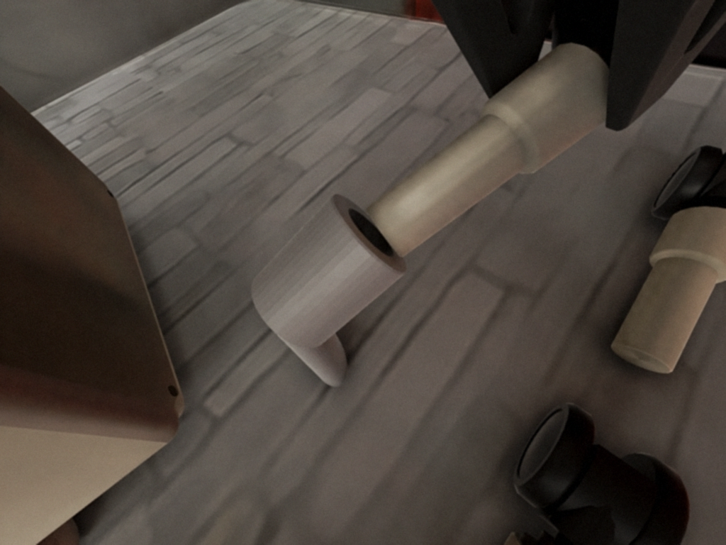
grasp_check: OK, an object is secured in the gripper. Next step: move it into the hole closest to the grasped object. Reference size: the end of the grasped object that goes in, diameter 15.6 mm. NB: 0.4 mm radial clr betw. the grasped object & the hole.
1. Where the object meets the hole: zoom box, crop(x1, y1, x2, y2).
crop(250, 50, 610, 410)
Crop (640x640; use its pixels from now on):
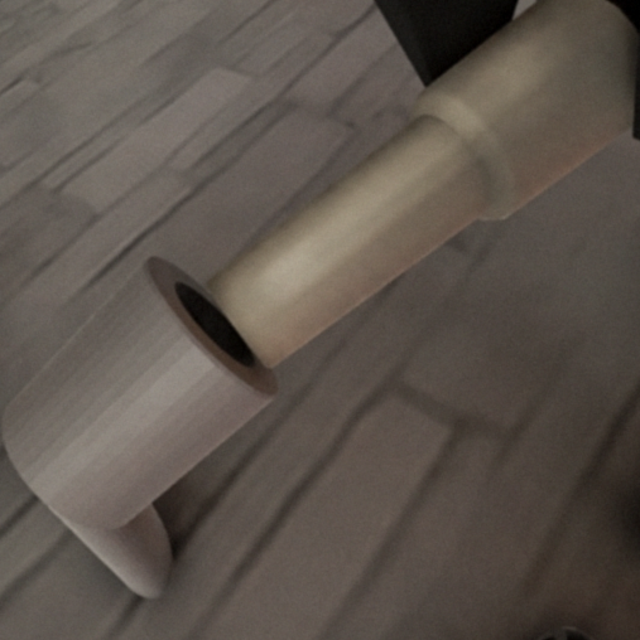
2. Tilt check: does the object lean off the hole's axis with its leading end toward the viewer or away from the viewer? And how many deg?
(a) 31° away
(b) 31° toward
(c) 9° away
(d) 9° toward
d
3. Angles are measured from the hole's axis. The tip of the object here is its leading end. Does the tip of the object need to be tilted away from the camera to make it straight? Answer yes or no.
yes
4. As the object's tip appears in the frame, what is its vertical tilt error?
Tip tilted up
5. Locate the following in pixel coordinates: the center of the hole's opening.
(216, 324)
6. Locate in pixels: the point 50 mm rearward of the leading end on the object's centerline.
(543, 95)
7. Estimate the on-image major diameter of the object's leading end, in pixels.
108 px
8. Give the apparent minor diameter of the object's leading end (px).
3 px
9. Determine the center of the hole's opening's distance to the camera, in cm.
8.0 cm
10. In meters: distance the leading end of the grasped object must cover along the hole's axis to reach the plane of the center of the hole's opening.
0.002 m
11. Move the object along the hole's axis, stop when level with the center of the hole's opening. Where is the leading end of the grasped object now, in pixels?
(228, 334)
